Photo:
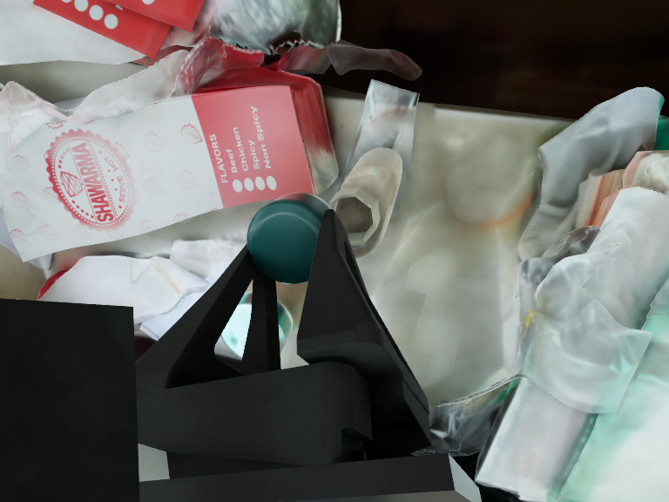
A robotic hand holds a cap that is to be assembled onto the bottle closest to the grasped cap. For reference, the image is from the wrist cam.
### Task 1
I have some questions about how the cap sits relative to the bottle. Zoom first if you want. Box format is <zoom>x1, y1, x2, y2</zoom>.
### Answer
<zoom>210, 130, 410, 330</zoom>
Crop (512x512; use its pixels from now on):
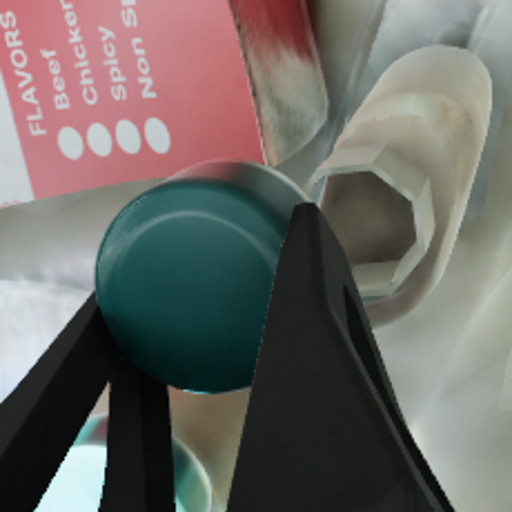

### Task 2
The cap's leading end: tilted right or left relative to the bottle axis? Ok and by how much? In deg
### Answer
left, 2°

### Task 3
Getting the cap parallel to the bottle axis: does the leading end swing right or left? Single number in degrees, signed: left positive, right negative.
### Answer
-2

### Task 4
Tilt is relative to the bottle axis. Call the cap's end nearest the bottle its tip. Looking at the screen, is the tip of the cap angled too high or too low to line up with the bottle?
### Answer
Too low

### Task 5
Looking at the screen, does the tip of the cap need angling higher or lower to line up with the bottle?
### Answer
Higher

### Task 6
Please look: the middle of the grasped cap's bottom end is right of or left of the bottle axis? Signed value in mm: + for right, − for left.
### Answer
-16.3

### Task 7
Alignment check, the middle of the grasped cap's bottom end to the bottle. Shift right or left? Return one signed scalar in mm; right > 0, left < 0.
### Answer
16.3

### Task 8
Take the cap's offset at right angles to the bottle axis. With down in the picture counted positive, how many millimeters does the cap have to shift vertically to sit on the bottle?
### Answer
3.4 mm

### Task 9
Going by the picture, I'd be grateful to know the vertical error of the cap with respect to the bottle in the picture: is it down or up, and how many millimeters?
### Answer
Up, 3.4 mm

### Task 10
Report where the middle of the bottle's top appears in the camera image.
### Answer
[354, 233]

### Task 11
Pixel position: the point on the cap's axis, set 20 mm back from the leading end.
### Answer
[200, 290]

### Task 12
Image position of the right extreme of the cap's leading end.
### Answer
[332, 263]

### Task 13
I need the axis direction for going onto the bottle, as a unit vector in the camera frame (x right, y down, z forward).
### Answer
[0.22, -0.36, 0.91]

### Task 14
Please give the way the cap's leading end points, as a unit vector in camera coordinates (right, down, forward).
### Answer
[0.19, -0.31, 0.93]

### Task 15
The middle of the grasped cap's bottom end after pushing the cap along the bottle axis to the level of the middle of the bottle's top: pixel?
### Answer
[277, 212]

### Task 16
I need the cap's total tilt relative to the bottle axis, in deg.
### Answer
4°
